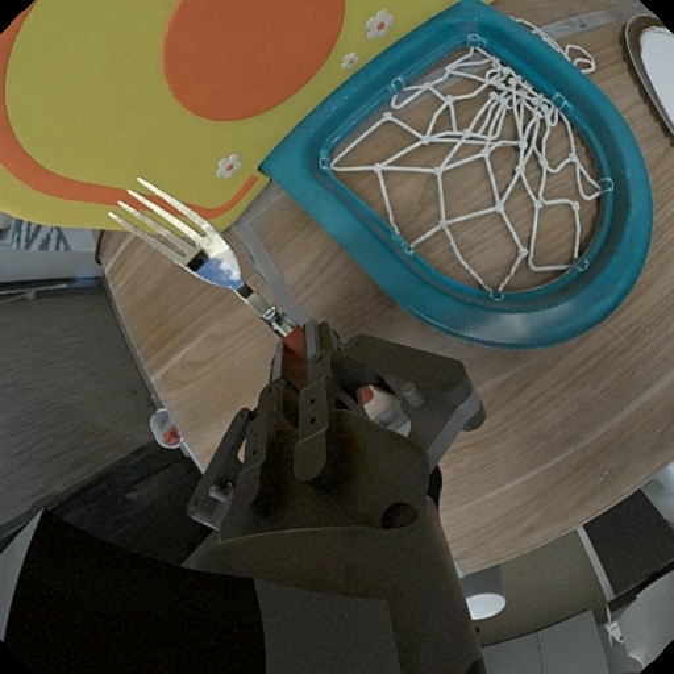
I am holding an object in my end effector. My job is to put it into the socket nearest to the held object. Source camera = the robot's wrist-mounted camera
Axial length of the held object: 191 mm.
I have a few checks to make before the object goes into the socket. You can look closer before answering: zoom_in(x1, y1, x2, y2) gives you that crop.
zoom_in(300, 350, 440, 490)
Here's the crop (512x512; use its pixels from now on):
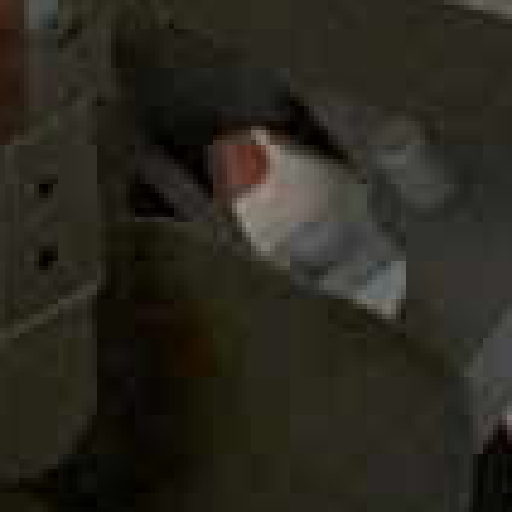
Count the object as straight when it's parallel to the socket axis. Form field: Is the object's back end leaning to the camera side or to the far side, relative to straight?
The back end leans 10° to the camera side.
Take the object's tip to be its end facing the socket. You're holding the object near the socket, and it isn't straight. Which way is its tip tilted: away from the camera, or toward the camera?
away
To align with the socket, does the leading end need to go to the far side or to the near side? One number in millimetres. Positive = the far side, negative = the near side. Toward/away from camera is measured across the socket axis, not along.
-10.2
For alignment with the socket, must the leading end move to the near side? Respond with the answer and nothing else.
yes
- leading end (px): [243, 185]
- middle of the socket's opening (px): [326, 250]
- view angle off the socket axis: 45°
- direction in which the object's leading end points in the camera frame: [0.55, 0.56, 0.62]
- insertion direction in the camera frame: [0.67, 0.57, 0.48]
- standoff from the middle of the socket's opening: 19.2 mm
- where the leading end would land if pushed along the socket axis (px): [300, 226]
